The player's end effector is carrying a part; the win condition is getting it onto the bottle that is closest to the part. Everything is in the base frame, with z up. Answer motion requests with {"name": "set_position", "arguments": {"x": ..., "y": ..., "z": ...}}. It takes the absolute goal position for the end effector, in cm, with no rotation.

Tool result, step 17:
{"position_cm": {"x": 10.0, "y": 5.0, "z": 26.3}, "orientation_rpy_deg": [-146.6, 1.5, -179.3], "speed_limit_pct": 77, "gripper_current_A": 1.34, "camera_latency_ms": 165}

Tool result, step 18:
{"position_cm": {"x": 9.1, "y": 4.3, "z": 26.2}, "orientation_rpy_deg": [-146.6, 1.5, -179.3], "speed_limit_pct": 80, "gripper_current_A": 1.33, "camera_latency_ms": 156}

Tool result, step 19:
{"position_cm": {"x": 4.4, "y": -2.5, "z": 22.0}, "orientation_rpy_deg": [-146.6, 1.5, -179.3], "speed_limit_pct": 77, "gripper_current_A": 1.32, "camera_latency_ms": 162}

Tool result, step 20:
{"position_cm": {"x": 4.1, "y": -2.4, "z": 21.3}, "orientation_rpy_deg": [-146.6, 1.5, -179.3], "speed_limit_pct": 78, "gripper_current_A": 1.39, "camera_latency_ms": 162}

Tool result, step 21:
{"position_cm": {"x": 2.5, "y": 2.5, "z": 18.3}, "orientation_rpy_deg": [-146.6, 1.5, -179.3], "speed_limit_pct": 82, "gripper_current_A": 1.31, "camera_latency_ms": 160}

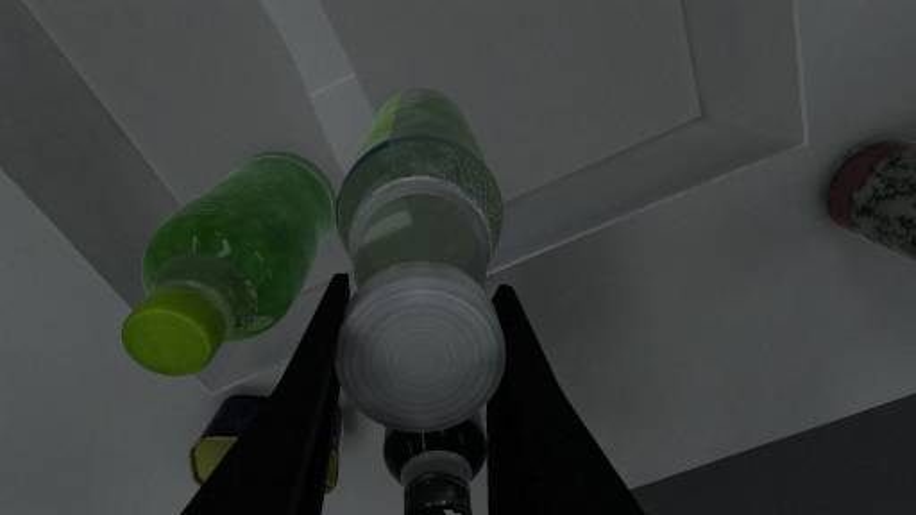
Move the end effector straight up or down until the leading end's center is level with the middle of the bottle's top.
{"name": "set_position", "arguments": {"x": 2.5, "y": 2.5, "z": 17.5}}
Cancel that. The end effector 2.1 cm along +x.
{"name": "set_position", "arguments": {"x": 4.6, "y": 2.5, "z": 18.3}}
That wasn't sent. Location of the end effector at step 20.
{"x": 4.1, "y": -2.4, "z": 21.3}
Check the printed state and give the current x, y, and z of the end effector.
{"x": 2.5, "y": 2.5, "z": 18.3}
